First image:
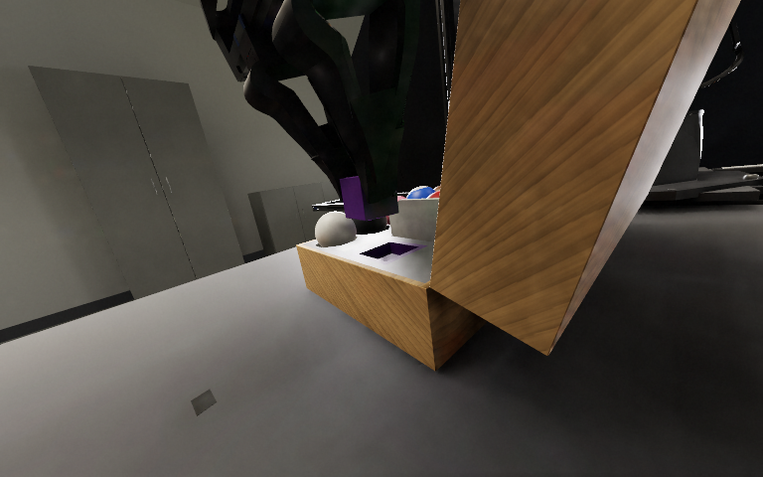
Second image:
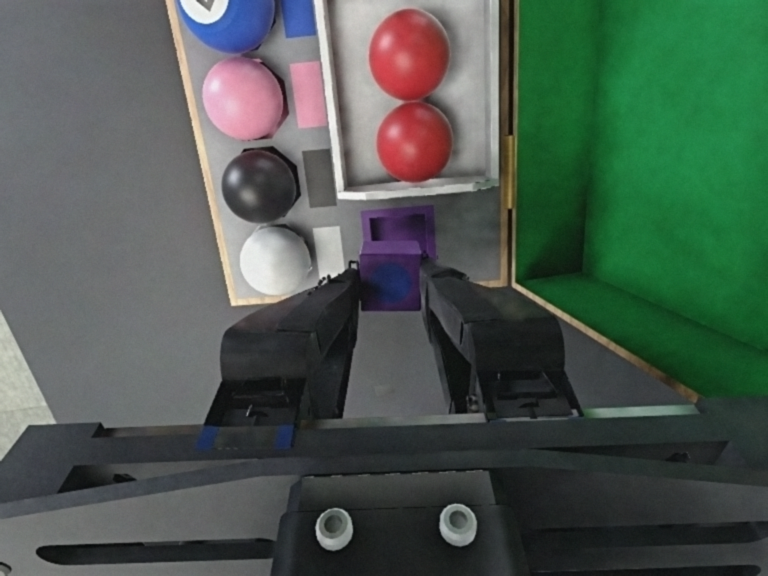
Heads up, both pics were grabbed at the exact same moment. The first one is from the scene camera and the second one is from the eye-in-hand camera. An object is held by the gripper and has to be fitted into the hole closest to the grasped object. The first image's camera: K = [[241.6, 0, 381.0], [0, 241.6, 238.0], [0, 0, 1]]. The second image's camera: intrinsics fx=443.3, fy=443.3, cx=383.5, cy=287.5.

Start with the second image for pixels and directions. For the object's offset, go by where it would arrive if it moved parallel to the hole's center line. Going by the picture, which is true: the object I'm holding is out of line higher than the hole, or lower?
lower
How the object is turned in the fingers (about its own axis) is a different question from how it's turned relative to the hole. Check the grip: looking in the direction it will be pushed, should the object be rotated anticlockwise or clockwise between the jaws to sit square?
It should be rotated anticlockwise between the jaws.
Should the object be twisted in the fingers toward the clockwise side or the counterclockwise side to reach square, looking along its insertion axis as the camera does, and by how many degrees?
the counterclockwise side, 2.3 degrees
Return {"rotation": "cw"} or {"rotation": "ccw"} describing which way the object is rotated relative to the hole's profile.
{"rotation": "cw"}
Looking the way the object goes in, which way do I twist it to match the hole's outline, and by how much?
Counterclockwise, 3.3°
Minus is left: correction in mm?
3.8 mm
